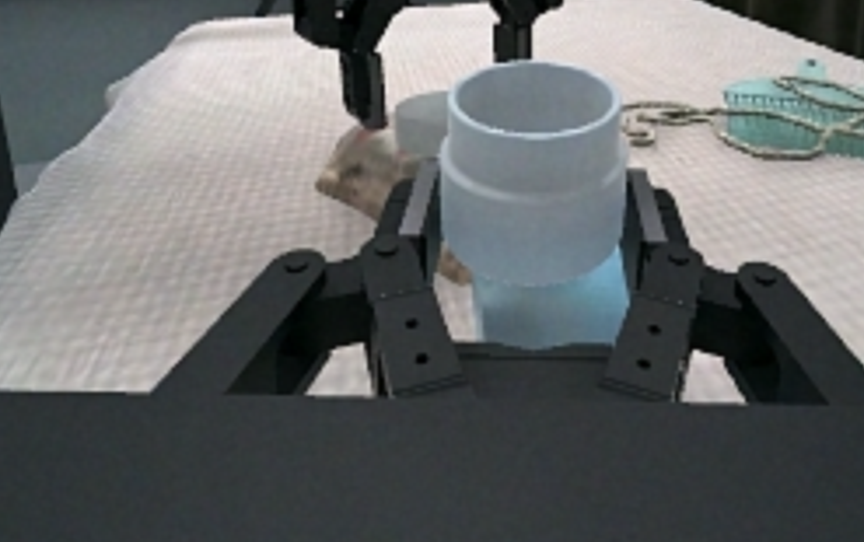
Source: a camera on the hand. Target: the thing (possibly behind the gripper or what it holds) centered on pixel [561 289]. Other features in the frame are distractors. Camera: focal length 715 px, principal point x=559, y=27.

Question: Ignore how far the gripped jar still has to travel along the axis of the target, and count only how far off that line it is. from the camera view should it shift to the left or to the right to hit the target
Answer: to the right

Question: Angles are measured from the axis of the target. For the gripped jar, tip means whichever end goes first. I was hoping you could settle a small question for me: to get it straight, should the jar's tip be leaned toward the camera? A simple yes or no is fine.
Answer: Yes

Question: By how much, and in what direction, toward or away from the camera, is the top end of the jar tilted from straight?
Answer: 8° toward the camera

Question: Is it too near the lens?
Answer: Yes
